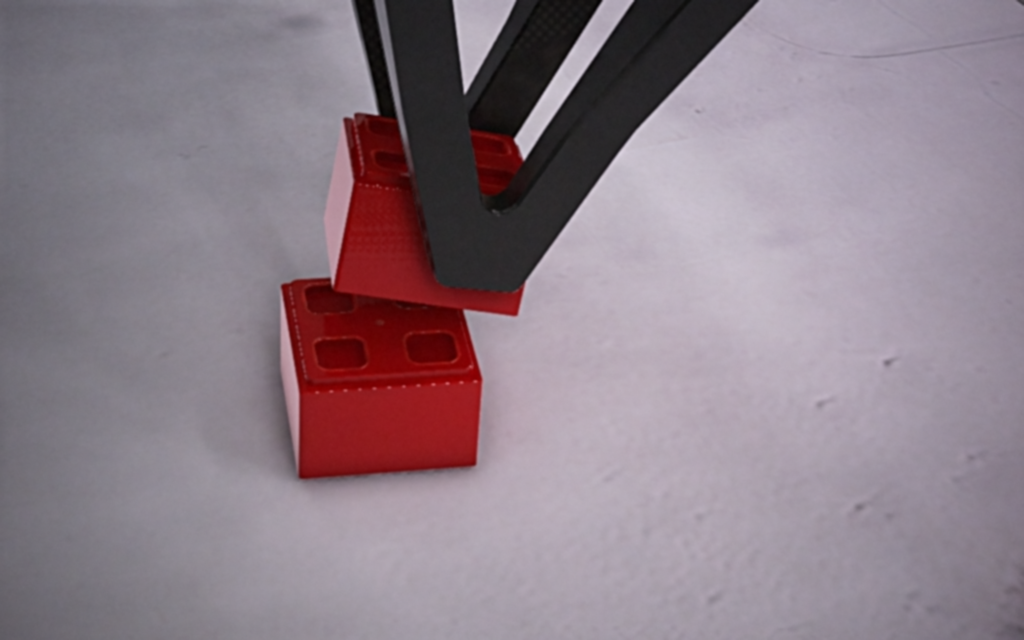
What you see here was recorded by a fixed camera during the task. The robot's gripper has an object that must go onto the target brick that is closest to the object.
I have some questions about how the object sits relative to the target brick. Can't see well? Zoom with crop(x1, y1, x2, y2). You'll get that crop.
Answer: crop(160, 30, 640, 510)
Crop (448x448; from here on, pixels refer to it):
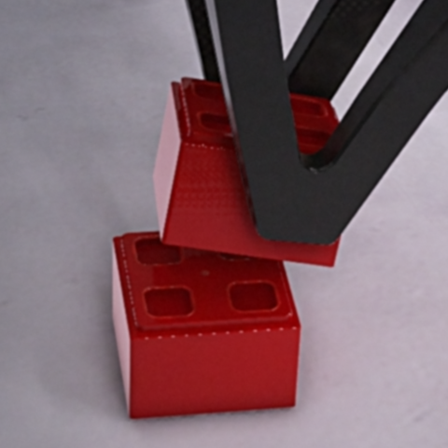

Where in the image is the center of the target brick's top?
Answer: (205, 272)

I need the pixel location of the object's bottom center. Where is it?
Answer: (240, 220)

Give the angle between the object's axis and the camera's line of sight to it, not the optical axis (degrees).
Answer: 68 degrees

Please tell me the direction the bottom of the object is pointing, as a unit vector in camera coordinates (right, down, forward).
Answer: [-0.21, 0.90, 0.39]

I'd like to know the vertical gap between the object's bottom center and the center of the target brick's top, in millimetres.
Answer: 11 mm

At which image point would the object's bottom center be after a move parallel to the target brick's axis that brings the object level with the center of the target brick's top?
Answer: (238, 267)

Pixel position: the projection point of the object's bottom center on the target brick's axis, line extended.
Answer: (206, 225)

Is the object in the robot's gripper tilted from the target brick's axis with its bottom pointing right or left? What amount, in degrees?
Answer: Left, 9 degrees

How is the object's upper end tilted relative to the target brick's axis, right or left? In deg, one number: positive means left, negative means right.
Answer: -9

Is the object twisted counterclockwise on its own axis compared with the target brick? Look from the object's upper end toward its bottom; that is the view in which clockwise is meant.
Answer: No

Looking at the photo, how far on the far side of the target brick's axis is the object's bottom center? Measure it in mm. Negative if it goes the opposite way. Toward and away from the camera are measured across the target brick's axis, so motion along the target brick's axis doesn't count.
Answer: +2

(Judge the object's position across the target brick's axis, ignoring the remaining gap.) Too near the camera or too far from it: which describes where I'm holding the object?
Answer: Too far from it.

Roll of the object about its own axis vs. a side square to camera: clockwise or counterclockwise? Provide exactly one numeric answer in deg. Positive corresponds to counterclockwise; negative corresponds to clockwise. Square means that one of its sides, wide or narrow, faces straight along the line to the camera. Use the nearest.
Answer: +10

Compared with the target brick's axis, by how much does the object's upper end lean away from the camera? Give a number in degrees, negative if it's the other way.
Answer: +13
